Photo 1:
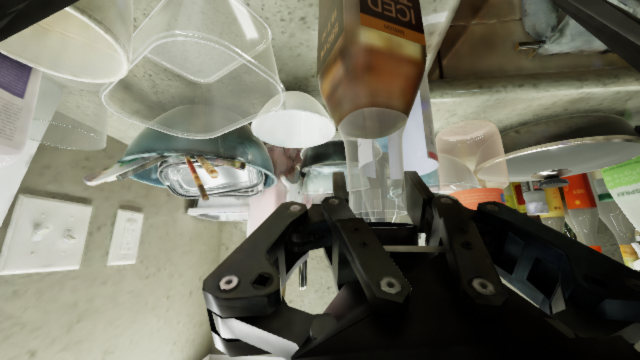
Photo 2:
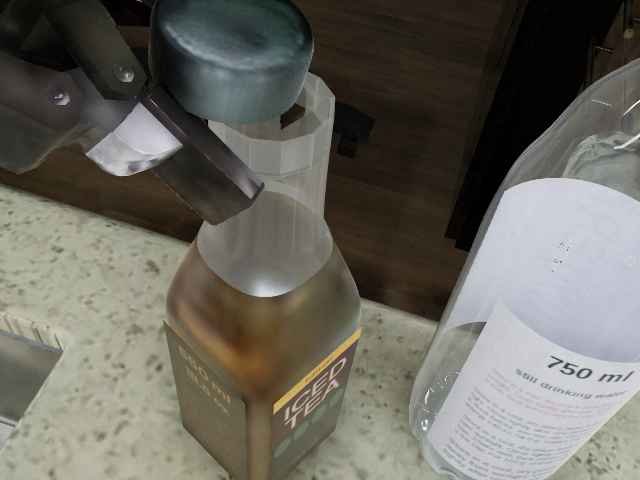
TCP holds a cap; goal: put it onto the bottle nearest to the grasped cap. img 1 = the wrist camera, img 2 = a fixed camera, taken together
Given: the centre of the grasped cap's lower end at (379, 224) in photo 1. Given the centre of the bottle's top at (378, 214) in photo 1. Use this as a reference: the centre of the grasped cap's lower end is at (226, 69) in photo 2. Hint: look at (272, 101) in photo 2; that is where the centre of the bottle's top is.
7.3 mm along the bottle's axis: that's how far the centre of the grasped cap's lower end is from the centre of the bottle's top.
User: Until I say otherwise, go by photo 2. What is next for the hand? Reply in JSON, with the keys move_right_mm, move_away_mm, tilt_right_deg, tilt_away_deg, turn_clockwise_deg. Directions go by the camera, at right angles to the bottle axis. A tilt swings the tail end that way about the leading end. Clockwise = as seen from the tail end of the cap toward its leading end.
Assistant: {"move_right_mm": 12.3, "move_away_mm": -3.8, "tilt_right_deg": -9, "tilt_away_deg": 5, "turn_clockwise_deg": 0}
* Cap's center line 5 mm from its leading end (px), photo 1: (379, 233)
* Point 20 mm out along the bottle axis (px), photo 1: (380, 247)
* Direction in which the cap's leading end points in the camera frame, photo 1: [-0.01, -1.00, 0.08]
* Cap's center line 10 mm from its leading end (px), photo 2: (232, 39)
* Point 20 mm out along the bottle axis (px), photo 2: (274, 38)
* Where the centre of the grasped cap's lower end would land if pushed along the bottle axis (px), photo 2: (227, 91)
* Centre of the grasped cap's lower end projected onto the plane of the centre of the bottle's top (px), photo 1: (378, 211)
